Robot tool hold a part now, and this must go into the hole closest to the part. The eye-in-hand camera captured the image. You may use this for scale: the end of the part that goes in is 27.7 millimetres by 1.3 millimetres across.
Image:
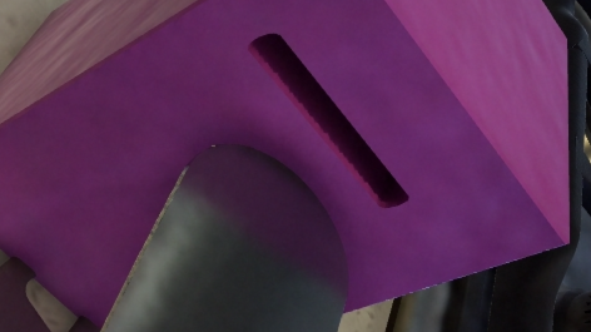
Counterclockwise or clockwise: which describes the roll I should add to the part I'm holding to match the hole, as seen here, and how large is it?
Clockwise, 9°.
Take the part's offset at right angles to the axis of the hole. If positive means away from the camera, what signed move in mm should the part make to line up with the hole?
-6.1 mm
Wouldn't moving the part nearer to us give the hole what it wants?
Yes
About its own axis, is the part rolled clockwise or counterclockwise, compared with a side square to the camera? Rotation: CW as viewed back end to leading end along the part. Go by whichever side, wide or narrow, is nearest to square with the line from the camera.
Clockwise
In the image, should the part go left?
No
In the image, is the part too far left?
Yes
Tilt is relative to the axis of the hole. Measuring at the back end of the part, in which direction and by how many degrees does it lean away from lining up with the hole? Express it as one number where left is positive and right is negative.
+2°
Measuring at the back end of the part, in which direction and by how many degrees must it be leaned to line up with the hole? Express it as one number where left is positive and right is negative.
-2°
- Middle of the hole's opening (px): (331, 126)
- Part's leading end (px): (293, 175)
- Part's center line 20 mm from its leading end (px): (247, 289)
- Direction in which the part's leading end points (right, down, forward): [0.28, -0.64, 0.72]
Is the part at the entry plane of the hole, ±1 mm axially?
No
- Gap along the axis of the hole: 0.48 cm
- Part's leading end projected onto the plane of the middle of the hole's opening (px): (301, 152)
